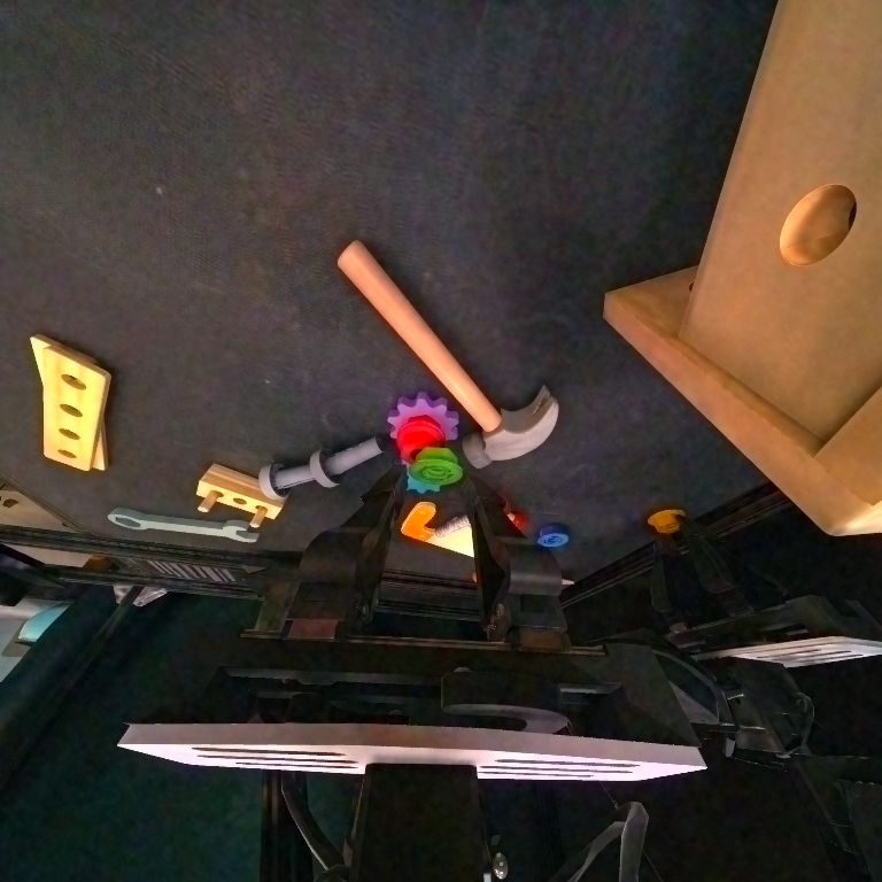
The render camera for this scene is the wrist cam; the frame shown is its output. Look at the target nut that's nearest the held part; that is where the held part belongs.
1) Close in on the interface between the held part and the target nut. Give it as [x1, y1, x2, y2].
[370, 380, 500, 510]
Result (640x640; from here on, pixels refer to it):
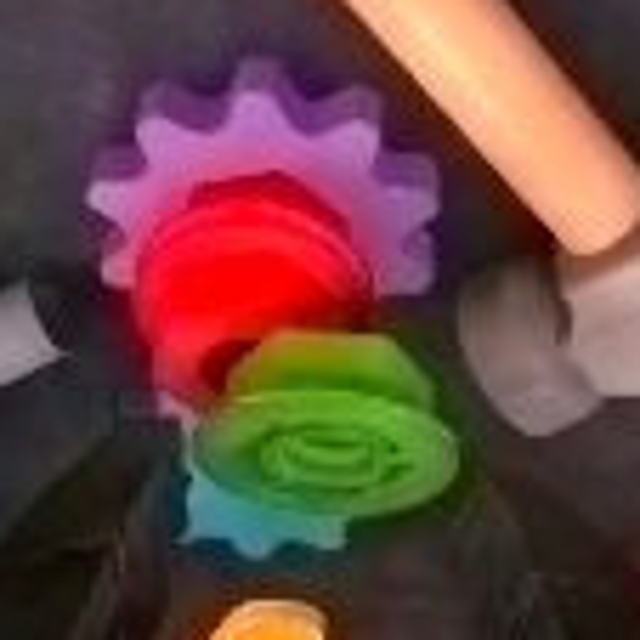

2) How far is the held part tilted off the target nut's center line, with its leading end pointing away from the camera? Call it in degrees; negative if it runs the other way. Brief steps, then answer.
If it were straight, the held part would be seen about 49° from end-on
It's seen about 60° from end-on
Its rear end leans 60 - 49 = 11° further from the camera, so its leading end points nearer to the camera
So: -11

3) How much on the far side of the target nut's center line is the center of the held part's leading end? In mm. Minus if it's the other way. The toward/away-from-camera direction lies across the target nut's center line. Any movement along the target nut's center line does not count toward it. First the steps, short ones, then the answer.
Leading end at (329,378), target nut at (244,373)
Gap along the axis ≈ 4.1 mm
Pushed straight on, it lands at (330,356)
Its miss has a component of 24.7 px nearer to the camera
Scale that way ≈ 4.89 px/mm
Offset = 24.7 / 4.89 = 5.1 mm
So: -5.1
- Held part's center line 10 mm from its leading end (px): (325,445)
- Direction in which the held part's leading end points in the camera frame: [0.04, -0.83, 0.55]
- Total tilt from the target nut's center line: 11°
